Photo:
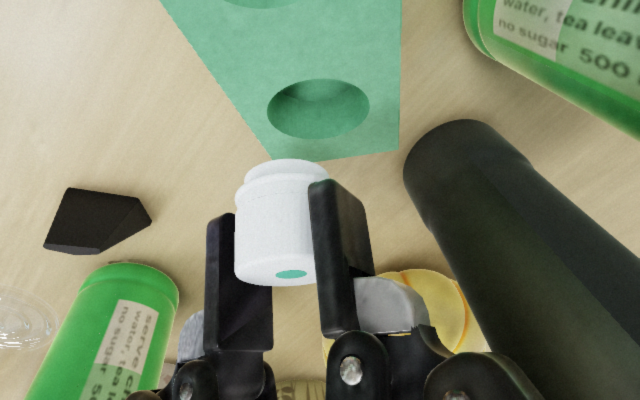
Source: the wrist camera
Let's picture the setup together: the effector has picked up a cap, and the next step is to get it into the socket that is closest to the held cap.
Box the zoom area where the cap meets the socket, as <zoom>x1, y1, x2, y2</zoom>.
<zoom>120, 0, 470, 350</zoom>
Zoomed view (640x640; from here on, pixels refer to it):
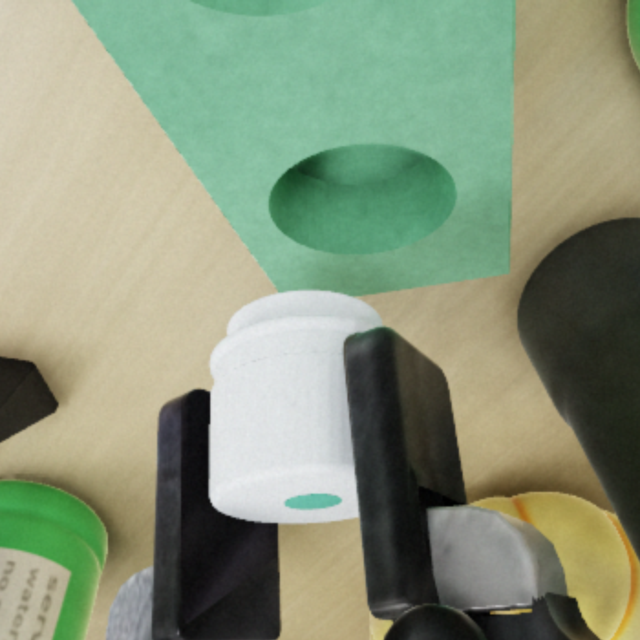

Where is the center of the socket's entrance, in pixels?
(362, 206)

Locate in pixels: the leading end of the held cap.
(305, 331)

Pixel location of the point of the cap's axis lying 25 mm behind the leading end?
(312, 477)

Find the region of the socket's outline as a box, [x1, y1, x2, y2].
[268, 143, 456, 254]

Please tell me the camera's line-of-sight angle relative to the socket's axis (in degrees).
55.7 degrees

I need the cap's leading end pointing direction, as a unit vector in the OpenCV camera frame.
[-0.08, -0.90, 0.44]

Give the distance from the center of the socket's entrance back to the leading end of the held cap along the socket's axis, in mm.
24.2 mm

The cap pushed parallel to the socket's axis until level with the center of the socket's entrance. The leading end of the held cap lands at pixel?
(301, 207)

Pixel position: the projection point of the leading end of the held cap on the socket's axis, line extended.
(372, 329)

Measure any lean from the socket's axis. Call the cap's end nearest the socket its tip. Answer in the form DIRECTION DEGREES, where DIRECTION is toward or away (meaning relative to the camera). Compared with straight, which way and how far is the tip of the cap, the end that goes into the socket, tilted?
away 5.1

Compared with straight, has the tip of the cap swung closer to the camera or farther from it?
farther

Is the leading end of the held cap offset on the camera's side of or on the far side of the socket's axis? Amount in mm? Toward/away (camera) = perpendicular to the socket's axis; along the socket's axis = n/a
camera's side, 0.5 mm
